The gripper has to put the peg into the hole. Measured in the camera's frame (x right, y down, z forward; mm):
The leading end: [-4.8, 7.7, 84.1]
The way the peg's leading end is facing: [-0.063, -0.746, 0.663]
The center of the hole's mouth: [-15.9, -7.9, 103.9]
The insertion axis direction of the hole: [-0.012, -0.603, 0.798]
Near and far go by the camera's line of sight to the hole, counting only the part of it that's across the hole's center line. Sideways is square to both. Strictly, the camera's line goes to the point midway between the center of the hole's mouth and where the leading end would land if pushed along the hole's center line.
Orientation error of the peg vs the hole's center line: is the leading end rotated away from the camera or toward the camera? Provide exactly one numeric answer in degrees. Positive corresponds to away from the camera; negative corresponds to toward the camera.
-10.7
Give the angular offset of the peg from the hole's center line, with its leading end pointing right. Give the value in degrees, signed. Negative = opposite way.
-4.8
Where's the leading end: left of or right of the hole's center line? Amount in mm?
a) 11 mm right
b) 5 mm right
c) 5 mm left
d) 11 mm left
a
